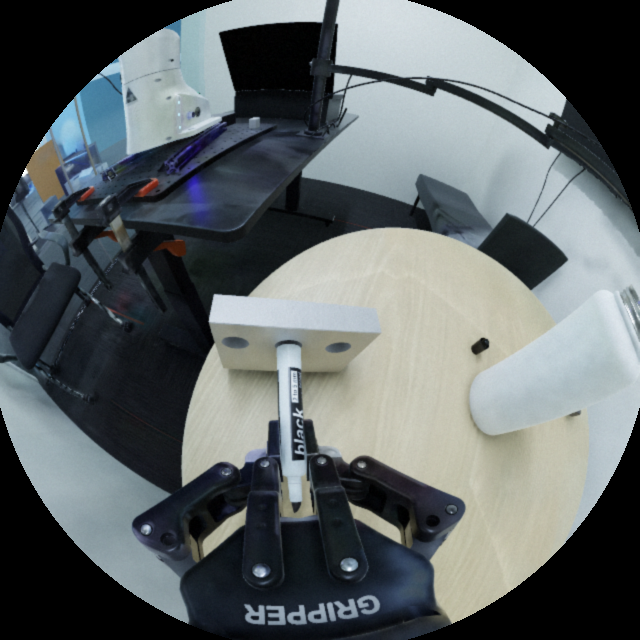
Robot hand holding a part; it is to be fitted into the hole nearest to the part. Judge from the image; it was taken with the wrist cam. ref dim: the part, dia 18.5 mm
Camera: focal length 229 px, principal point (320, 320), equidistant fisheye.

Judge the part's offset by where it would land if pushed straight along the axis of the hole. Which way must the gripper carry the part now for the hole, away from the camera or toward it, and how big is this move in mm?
Toward the camera, 3.0 mm.
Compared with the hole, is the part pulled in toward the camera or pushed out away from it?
Pushed out
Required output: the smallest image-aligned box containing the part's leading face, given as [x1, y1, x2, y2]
[276, 343, 300, 353]
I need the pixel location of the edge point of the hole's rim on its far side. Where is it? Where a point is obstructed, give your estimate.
(288, 351)
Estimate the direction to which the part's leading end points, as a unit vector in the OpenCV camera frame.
[-0.07, -0.86, 0.51]
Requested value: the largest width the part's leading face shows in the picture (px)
24 px
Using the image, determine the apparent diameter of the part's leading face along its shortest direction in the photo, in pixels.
10 px
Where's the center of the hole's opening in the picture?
(288, 345)
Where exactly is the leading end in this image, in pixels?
(288, 348)
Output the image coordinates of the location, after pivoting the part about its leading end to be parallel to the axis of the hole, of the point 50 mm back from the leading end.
(291, 414)
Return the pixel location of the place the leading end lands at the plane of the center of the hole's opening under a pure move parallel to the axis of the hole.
(288, 347)
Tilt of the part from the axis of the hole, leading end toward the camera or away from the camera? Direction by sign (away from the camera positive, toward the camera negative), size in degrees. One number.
+1
